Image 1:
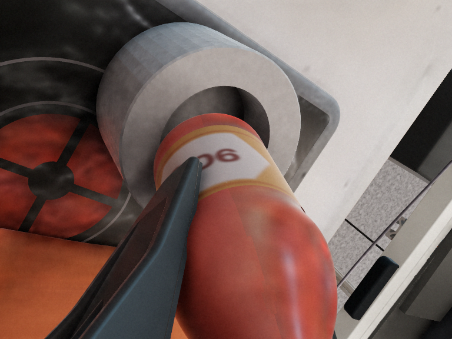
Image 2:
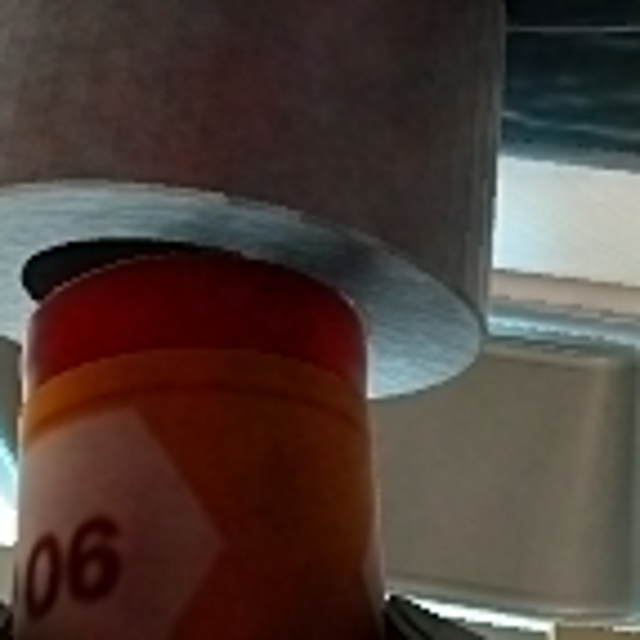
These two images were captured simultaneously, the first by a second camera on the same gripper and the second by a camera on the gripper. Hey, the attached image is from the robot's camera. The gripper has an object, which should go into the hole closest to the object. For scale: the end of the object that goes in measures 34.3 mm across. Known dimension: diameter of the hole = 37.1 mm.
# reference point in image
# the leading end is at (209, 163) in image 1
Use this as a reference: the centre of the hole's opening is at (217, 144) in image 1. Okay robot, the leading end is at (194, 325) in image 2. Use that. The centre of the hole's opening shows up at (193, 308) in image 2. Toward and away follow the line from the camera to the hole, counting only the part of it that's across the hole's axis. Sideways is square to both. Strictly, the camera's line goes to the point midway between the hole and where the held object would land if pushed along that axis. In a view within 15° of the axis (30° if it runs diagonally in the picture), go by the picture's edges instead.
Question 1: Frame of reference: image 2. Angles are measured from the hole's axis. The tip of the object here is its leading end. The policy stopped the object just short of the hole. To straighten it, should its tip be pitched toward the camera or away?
Its tip should be pitched toward the camera.
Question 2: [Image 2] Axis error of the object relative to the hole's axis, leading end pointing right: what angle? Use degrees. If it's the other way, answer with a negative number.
-9
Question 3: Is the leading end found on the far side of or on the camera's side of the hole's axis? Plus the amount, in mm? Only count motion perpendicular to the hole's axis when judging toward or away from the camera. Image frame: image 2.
Camera's side, 5.7 mm
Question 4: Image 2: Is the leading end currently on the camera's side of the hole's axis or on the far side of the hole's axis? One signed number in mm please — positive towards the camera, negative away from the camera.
+5.7
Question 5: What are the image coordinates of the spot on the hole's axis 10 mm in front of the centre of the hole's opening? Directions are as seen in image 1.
(230, 157)
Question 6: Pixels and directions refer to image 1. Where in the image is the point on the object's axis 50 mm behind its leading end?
(248, 270)
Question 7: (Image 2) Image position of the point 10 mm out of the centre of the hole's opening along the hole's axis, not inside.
(178, 402)
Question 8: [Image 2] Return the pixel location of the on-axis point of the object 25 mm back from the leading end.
(197, 578)
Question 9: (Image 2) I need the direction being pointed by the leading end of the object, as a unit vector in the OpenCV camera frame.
[0.00, -0.76, 0.65]
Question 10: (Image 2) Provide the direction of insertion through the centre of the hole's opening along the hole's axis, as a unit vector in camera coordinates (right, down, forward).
[0.17, -0.84, 0.52]
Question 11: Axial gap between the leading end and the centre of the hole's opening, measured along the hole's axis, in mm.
3.7 mm
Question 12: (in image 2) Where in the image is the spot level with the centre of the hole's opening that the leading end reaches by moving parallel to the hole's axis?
(199, 290)
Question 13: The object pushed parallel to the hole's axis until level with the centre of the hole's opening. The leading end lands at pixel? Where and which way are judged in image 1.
(205, 158)
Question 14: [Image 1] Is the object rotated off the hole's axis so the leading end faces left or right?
Right
